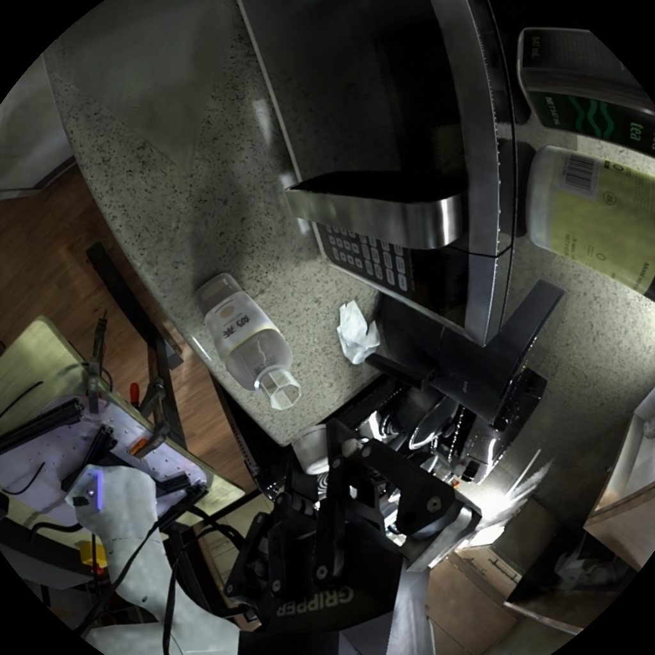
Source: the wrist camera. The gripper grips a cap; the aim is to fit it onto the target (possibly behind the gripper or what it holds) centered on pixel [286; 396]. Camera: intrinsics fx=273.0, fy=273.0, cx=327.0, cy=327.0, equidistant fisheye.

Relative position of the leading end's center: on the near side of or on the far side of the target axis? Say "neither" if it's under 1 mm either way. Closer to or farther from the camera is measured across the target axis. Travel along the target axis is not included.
Far side
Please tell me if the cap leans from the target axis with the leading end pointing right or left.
Right
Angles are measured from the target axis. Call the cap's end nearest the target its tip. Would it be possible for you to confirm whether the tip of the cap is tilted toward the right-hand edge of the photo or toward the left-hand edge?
It is tilted toward the right-hand edge.
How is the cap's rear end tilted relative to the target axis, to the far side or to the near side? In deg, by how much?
6° to the far side
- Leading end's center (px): [313, 436]
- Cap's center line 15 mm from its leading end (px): [322, 454]
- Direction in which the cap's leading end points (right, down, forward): [-0.40, -0.60, 0.69]
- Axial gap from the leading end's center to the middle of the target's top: 37.1 mm
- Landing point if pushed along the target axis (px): [288, 402]
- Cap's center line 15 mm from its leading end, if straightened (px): [325, 451]
